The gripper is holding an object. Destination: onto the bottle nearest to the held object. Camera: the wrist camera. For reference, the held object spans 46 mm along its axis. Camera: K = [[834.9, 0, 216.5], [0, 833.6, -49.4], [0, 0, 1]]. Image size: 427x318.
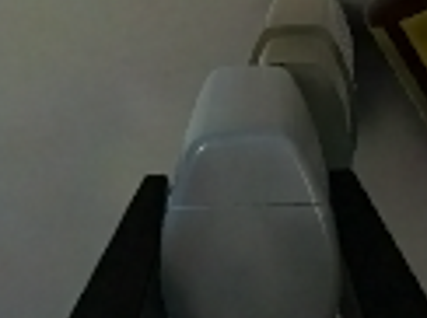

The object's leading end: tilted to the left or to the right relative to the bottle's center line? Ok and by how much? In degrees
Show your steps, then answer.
Leading end at (253, 170)
30 mm back along its center line: (251, 231)
If it were straight, that would be at (238, 231)
The difference has a component of 13.2 px to the right
At about 5.66 px/mm, that's 13.2 / 5.66 = 2.3 mm
Its back end leans asin(2.3 / 30) = 4° that way, so its leading end points to the left
Answer: Left, 4 degrees
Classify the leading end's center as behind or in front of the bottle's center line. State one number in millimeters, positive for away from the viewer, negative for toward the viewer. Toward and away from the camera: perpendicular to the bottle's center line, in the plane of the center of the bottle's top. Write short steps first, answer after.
Leading end at (253, 170), bottle at (295, 153)
Gap along the axis ≈ 4.6 mm
Pushed straight on, it lands at (255, 162)
Its miss has a component of 17.2 px away from the viewer
Scale that way ≈ 4.42 px/mm
Offset = 17.2 / 4.42 = 3.9 mm
Answer: 3.9
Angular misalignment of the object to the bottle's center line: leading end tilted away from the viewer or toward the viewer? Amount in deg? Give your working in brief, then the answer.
Leading end at (253, 170)
30 mm back along its center line: (251, 231)
If it were straight, that would be at (238, 231)
The difference has a component of 3.1 px toward the viewer
At about 5.36 px/mm, that's 3.1 / 5.36 = 0.6 mm
Its back end leans asin(0.6 / 30) = 1° that way, so its leading end points away from the viewer
Answer: Away, 1 degree
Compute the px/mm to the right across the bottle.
4.7
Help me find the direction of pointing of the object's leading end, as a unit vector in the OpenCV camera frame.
[0.05, -0.10, 0.99]
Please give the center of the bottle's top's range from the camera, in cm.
18.7 cm
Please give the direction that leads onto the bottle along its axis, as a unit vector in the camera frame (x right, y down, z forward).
[0.13, -0.10, 0.99]
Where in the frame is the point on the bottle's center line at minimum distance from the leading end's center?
(294, 160)
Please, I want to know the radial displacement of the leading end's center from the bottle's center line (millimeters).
9.0 mm
